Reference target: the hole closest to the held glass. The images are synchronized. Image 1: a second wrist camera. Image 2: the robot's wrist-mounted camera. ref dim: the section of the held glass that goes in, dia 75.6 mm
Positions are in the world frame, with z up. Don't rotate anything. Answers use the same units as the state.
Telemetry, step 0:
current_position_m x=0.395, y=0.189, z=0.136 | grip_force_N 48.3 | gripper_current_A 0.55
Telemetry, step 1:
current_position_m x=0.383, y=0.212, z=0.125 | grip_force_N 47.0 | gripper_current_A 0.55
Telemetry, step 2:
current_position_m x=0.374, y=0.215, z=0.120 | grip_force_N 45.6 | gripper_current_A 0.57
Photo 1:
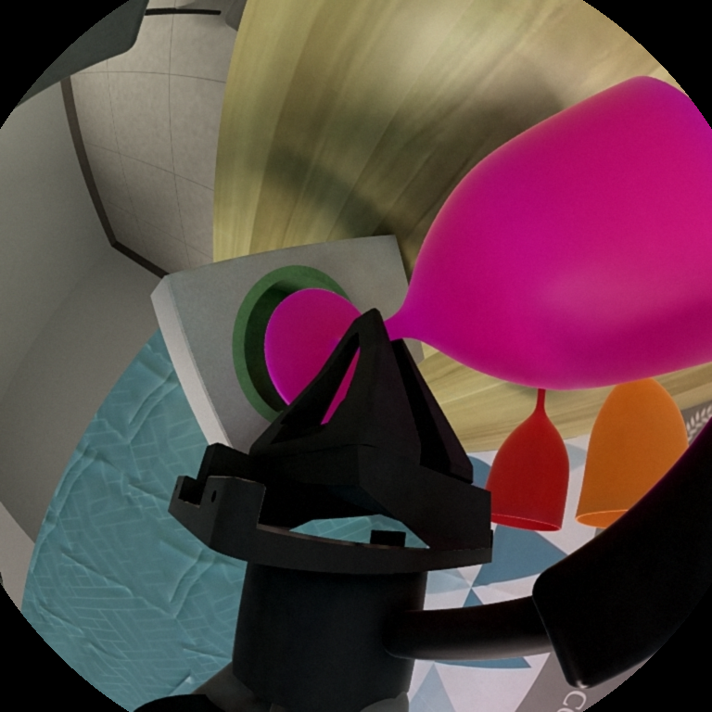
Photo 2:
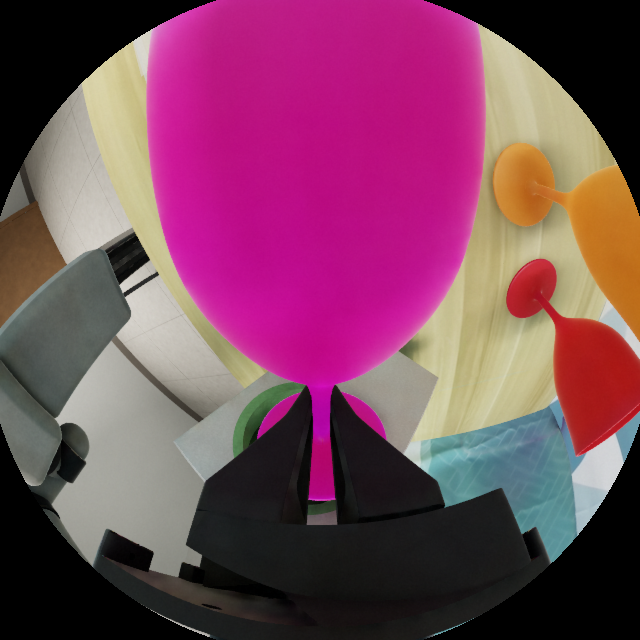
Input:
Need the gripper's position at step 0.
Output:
x=0.395, y=0.189, z=0.136
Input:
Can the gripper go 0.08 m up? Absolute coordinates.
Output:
x=0.374, y=0.215, z=0.200
